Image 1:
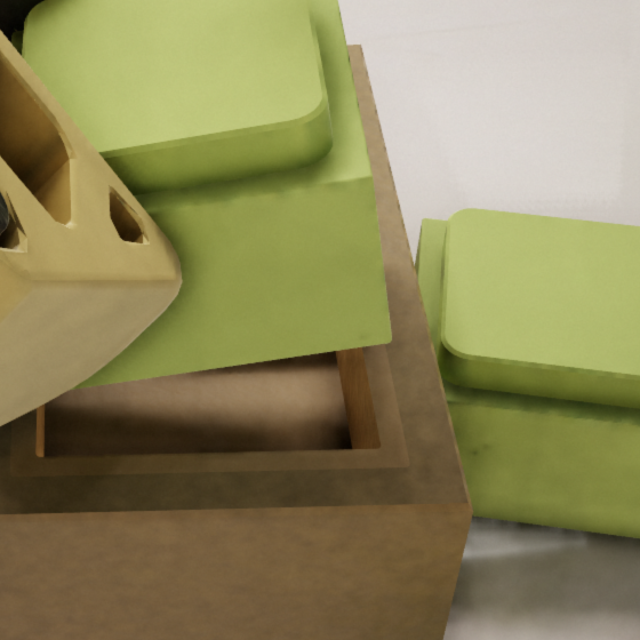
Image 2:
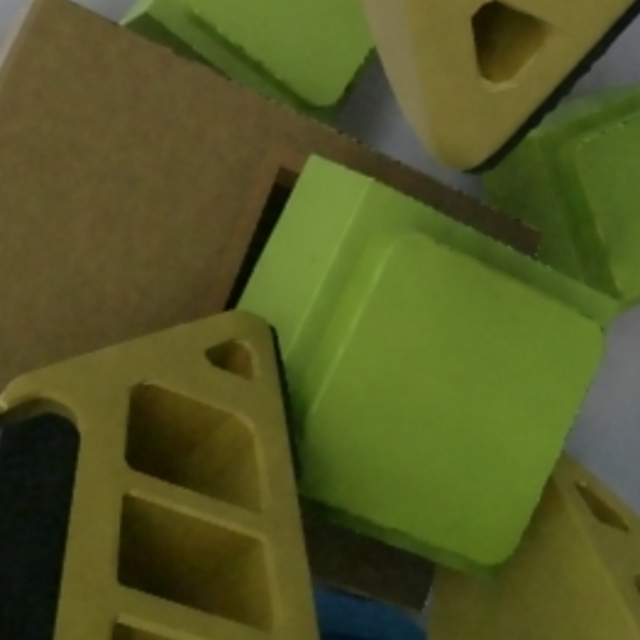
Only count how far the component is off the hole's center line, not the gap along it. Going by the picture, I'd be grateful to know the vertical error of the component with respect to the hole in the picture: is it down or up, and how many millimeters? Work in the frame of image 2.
Up, 1.1 mm
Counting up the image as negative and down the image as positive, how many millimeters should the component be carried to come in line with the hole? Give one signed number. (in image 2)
+1.1 mm
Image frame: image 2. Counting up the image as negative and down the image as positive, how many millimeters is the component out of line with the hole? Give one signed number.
-1.1 mm
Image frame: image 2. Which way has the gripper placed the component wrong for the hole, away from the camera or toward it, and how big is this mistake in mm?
Toward the camera, 1.6 mm.
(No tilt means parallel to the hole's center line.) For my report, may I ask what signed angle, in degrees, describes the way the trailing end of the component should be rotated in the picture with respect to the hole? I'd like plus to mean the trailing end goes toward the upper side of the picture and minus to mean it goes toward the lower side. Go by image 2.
+11°
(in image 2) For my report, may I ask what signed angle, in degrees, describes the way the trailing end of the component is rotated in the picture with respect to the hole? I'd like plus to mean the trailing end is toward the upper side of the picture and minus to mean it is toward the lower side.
-11°
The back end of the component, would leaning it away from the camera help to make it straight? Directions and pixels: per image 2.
Yes
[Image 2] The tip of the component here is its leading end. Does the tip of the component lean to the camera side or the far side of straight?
It leans to the far side, by 2°.
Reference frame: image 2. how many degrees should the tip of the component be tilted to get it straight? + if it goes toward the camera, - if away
+2°
